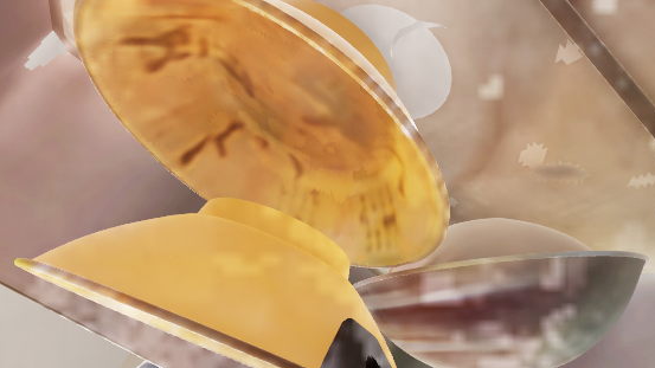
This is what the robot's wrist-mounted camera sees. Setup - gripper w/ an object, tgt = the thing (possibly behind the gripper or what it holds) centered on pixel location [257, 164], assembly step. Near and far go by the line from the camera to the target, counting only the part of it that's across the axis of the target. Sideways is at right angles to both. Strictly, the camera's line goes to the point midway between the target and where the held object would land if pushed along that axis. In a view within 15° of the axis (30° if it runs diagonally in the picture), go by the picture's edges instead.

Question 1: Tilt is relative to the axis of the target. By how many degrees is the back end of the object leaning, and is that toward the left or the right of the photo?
6°, toward the right.

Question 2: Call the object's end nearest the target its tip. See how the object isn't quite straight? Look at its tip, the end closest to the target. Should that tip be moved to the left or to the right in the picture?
Right

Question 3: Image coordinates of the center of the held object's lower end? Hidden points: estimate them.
[277, 239]

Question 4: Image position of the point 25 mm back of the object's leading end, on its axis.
[256, 285]

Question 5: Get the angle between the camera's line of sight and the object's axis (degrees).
73

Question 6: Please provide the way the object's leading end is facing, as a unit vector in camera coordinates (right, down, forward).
[0.35, -0.85, 0.39]

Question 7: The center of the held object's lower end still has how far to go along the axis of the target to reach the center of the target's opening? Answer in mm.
31 mm

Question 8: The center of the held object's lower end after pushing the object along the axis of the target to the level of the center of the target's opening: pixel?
[306, 191]

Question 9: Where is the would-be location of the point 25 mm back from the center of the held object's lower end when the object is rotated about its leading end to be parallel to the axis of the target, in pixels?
[251, 282]

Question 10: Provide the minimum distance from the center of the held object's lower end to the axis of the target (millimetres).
29

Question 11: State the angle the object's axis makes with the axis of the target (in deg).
6
